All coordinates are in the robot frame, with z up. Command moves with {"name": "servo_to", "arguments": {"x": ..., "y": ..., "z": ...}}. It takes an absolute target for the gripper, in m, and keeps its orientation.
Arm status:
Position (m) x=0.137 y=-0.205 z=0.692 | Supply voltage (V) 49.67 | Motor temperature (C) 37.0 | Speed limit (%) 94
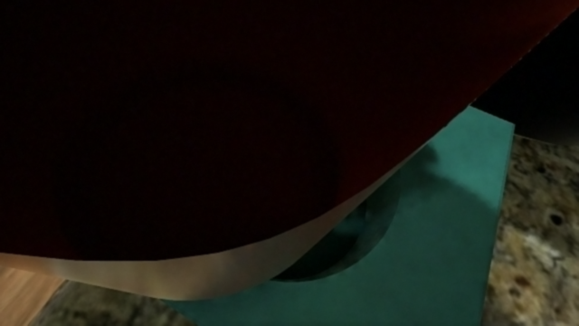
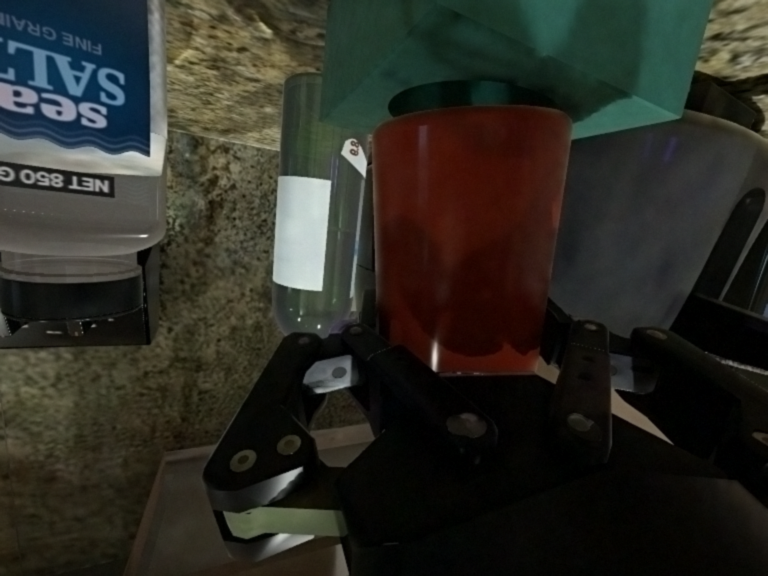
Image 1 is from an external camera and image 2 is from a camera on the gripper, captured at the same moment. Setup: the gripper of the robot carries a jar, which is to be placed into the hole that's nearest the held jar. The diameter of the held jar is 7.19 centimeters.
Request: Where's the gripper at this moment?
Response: x=0.137 y=-0.205 z=0.692

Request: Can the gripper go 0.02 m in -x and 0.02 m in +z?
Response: {"name": "servo_to", "arguments": {"x": 0.117, "y": -0.205, "z": 0.712}}

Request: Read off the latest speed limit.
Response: 94%
